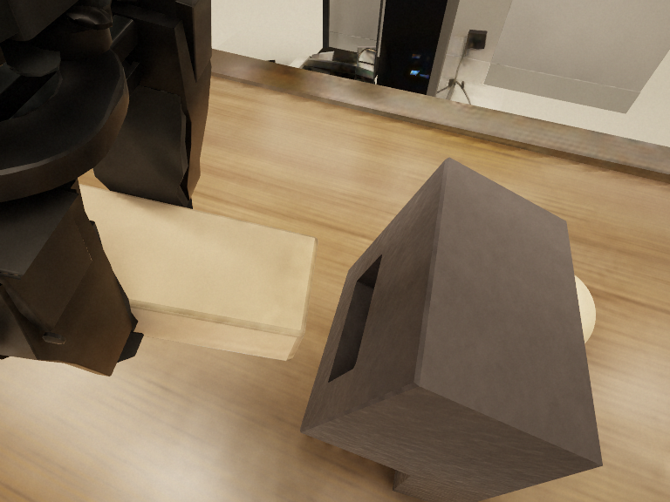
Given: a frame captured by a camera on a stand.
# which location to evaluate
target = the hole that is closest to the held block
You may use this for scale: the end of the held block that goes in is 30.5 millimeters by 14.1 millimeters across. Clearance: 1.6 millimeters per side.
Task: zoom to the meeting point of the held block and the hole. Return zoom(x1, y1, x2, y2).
zoom(70, 100, 460, 490)
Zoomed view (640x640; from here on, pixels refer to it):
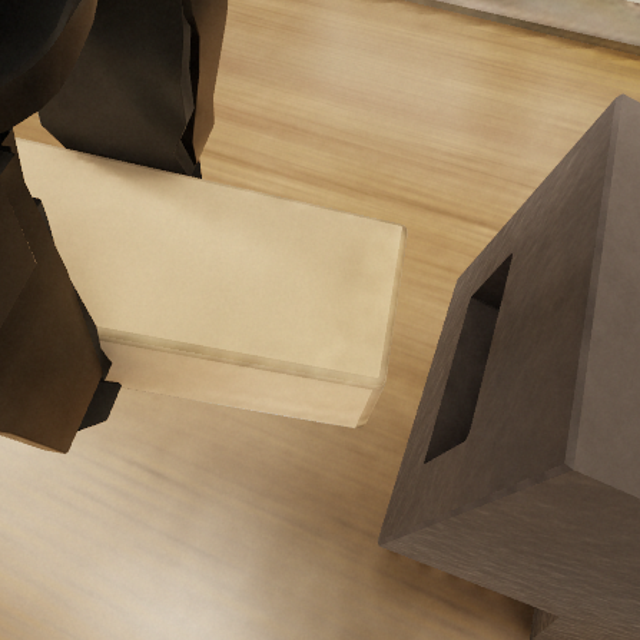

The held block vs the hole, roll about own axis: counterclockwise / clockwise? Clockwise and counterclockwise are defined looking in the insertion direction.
counterclockwise

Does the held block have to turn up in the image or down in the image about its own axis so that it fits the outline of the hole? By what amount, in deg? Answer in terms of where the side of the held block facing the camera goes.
down, 8°

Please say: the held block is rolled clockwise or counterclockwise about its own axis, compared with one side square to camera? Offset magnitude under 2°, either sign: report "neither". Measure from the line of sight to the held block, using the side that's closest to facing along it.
counterclockwise

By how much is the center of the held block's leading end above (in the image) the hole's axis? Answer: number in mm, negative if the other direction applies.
-0.4

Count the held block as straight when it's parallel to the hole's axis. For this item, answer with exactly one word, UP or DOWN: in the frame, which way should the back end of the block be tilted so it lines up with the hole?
UP

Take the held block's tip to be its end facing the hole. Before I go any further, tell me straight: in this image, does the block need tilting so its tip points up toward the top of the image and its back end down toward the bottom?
No

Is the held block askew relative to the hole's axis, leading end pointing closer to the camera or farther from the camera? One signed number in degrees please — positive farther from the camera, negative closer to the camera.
-1

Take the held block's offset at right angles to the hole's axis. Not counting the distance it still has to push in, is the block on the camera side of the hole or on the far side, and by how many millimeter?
On the camera side, 2.7 mm.

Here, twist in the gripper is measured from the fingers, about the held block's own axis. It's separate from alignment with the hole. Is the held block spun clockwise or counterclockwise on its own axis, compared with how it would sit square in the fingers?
counterclockwise
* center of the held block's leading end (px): x=392, y=322
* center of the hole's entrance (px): x=469, y=355
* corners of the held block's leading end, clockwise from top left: x=411, y=223, x=391, y=387, x=371, y=432, x=393, y=275
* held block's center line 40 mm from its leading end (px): x=124, y=267
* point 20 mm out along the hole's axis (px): x=358, y=304
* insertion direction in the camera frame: [0.89, 0.43, 0.15]
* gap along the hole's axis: 14.2 mm
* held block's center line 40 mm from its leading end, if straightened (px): x=144, y=210
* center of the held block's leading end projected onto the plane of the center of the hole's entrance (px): x=473, y=359
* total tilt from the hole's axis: 13°
